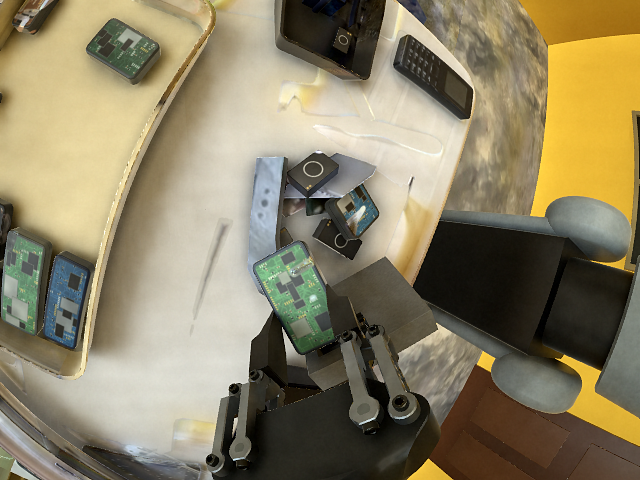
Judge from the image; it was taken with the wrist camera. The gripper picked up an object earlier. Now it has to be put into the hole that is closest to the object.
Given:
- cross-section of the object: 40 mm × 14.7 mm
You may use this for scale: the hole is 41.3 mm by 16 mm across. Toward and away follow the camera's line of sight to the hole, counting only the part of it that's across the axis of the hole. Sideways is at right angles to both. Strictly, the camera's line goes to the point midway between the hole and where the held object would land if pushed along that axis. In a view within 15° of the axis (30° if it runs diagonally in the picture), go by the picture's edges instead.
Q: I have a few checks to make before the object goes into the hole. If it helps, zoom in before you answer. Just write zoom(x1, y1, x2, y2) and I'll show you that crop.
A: zoom(200, 220, 420, 440)
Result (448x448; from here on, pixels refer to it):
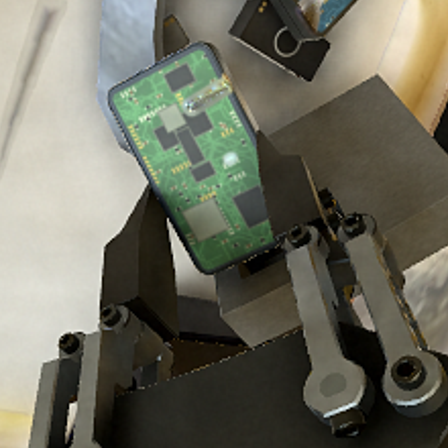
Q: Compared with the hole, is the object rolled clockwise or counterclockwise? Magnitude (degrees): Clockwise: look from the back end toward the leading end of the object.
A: Clockwise, 2.1 degrees
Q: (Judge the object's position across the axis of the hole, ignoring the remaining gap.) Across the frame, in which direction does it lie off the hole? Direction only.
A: left
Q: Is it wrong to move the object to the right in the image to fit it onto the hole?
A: No
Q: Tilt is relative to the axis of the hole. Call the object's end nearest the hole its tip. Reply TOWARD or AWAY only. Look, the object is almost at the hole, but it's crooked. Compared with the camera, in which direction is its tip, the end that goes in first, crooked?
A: TOWARD
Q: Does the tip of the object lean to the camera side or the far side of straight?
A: It leans to the camera side, by 25.6°.
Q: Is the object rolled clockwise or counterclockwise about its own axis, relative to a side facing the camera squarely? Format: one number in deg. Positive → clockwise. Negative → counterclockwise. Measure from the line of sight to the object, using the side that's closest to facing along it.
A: 12.7
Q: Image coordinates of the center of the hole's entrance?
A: (289, 238)
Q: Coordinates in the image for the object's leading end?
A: (256, 251)
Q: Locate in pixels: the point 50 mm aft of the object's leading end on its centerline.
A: (187, 122)
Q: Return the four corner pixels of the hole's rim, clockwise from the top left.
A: (234, 250), (335, 196), (349, 224), (241, 280)
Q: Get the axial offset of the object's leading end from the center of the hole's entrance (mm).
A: 4 mm
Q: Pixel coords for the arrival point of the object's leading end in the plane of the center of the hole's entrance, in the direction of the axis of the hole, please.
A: (261, 257)
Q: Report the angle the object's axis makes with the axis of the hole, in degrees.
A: 26.6 degrees
